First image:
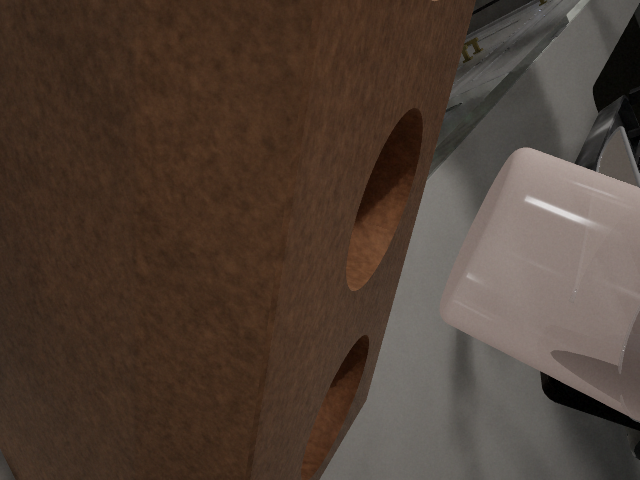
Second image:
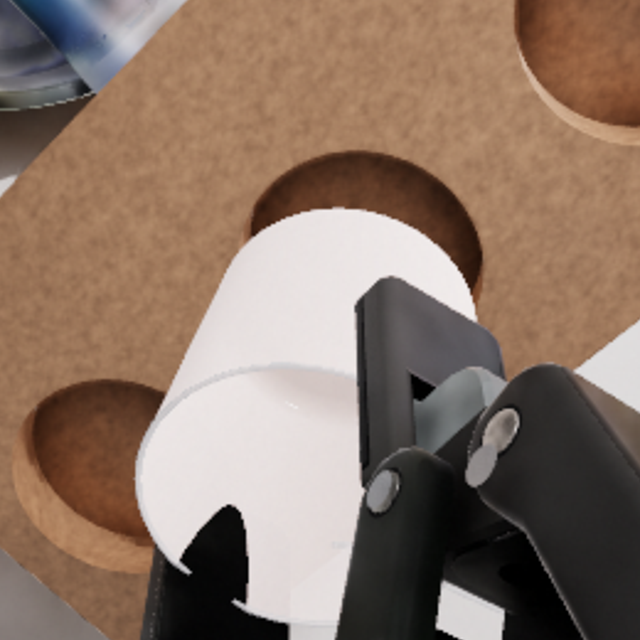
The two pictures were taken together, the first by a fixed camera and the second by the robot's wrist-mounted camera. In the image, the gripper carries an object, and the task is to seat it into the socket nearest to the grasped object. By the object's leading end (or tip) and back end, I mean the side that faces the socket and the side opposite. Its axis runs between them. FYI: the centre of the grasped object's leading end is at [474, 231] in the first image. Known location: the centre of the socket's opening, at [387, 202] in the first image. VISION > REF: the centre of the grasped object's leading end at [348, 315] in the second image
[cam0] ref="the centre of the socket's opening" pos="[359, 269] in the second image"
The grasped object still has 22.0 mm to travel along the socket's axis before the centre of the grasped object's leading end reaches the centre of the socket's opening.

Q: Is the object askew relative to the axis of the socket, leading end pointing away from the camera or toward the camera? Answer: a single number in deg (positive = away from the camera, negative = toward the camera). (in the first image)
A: -8
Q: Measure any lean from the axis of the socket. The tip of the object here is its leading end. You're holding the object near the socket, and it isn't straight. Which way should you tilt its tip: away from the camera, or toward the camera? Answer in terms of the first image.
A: away
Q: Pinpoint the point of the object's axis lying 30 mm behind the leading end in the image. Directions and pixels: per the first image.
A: [600, 286]
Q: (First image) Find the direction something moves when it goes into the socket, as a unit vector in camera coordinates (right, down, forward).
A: [-0.89, -0.34, 0.31]
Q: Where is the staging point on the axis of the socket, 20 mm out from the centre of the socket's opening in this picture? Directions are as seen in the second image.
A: [349, 312]
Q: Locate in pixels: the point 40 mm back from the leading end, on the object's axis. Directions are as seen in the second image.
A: [313, 467]
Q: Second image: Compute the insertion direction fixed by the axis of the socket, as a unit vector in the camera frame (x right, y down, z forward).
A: [0.09, -0.38, 0.92]
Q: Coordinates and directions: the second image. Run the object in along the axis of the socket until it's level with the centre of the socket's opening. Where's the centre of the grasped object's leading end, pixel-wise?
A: [359, 268]
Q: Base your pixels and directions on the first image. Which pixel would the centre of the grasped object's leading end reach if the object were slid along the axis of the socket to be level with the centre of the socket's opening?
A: [387, 201]
